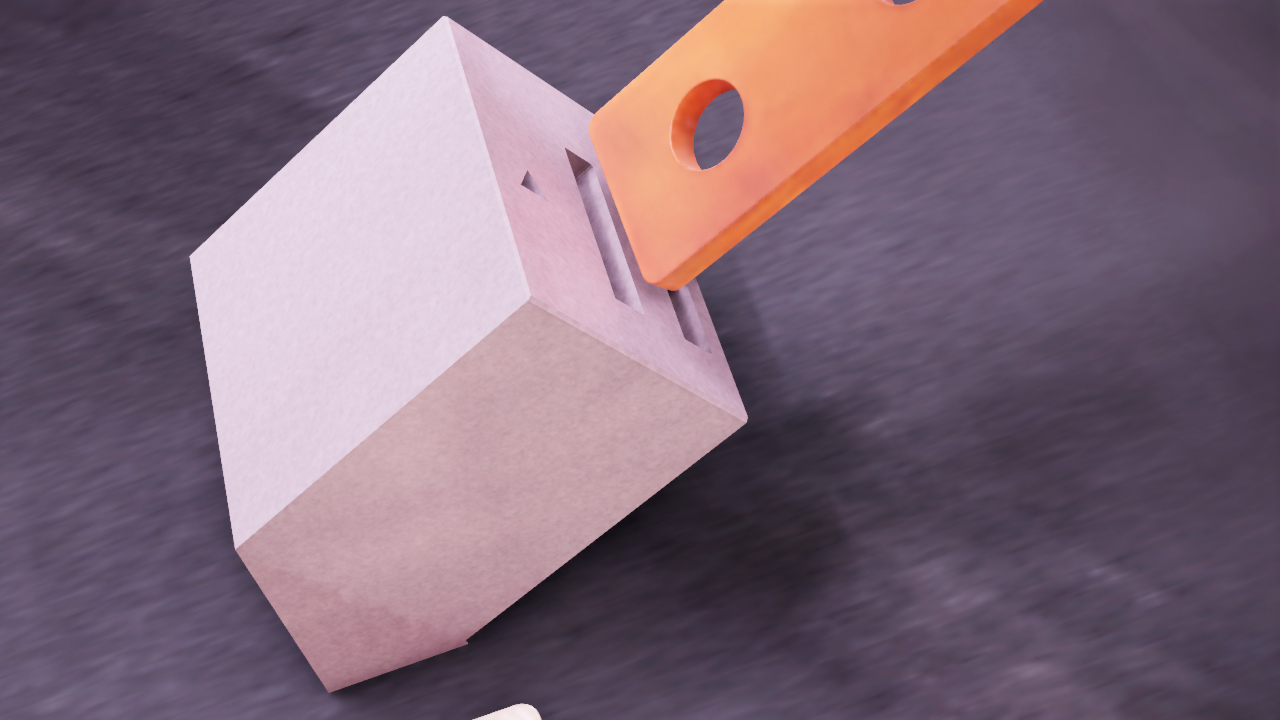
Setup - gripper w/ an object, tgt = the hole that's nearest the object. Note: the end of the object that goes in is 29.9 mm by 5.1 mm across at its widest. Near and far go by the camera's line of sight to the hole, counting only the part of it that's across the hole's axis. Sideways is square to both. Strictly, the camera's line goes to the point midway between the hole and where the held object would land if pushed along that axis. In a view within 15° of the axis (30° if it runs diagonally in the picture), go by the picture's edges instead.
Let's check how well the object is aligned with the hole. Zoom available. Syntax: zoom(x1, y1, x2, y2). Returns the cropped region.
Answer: zoom(400, 0, 950, 550)
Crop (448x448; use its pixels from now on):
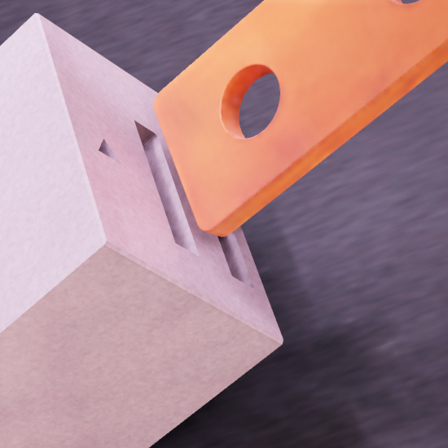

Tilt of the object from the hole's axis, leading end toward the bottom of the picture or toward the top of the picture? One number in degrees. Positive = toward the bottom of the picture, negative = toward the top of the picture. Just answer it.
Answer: -1

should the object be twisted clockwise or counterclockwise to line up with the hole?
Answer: clockwise

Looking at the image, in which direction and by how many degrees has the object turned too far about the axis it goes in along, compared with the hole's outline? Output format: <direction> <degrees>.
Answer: counterclockwise 10

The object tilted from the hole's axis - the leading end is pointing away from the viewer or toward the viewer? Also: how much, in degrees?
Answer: away, 6°

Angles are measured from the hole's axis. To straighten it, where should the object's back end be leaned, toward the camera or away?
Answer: It should be leaned away from the camera.
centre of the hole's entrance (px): (166, 186)
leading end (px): (184, 170)
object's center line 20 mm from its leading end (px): (267, 101)
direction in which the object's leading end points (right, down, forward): [-0.69, 0.54, 0.48]
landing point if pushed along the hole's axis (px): (166, 186)
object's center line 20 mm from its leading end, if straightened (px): (269, 98)
